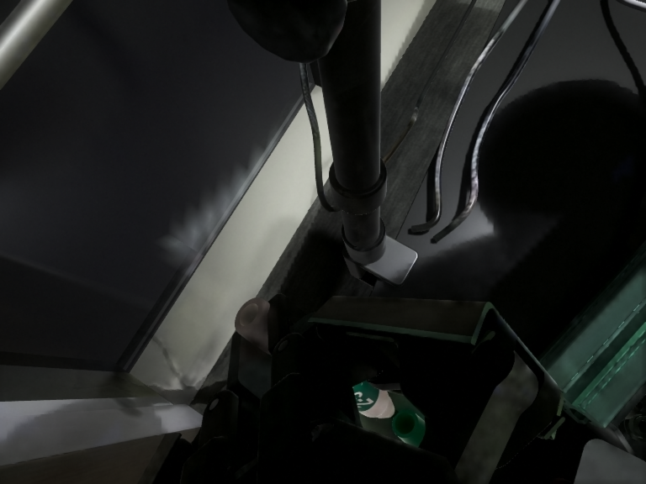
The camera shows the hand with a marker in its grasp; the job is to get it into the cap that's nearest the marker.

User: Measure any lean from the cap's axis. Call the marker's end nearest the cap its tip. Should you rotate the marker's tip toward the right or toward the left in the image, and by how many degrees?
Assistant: Toward the left, 4°

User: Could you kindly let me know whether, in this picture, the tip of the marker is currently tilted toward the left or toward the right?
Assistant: The tip is tilted toward the right.

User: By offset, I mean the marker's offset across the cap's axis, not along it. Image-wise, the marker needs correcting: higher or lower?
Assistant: Higher

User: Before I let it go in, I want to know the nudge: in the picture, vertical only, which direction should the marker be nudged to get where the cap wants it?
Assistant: Up

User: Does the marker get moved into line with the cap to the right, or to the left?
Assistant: left

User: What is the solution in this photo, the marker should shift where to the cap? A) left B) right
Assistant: A
